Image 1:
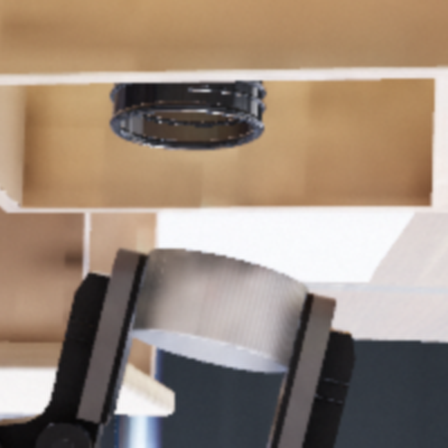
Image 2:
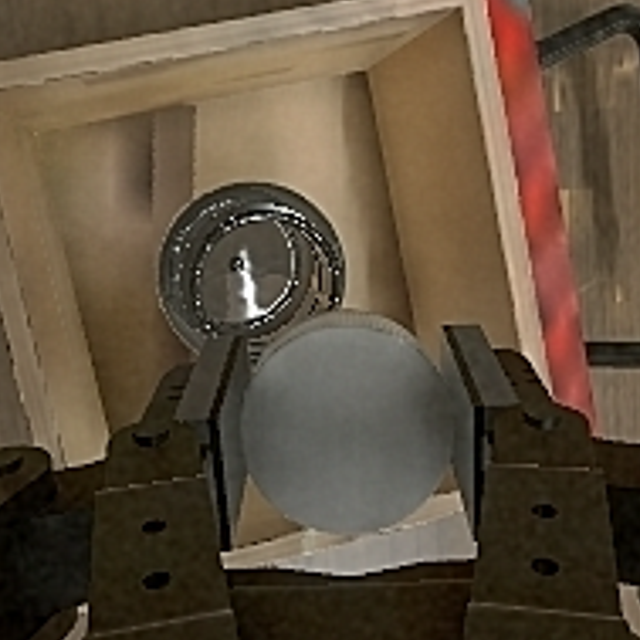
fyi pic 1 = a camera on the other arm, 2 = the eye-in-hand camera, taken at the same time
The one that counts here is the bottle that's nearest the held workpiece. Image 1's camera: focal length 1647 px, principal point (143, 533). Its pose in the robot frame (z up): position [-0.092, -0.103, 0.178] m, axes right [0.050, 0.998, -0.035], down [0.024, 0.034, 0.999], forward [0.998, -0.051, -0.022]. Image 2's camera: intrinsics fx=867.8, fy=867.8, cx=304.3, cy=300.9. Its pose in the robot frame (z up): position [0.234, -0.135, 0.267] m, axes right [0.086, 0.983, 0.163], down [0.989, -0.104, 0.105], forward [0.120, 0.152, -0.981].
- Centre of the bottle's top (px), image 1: (186, 131)
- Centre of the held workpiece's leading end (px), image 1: (228, 271)
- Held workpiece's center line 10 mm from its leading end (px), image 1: (217, 315)
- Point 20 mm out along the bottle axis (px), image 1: (183, 226)
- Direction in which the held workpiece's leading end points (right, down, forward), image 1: [0.23, -0.97, 0.01]
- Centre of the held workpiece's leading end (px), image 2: (345, 405)
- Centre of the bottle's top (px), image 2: (267, 287)
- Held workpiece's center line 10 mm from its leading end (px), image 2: (346, 419)
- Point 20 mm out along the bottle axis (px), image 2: (280, 297)
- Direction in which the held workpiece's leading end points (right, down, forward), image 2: [0.04, -0.12, 0.99]
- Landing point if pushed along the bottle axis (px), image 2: (320, 379)
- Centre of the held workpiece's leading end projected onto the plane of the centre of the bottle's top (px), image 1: (232, 157)
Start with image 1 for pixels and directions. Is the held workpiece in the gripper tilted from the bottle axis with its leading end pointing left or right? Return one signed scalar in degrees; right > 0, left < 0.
12
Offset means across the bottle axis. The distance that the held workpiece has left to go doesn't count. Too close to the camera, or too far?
Too far.
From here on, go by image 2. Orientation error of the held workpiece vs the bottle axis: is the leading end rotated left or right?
Right
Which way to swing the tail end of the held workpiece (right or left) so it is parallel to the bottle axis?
Right
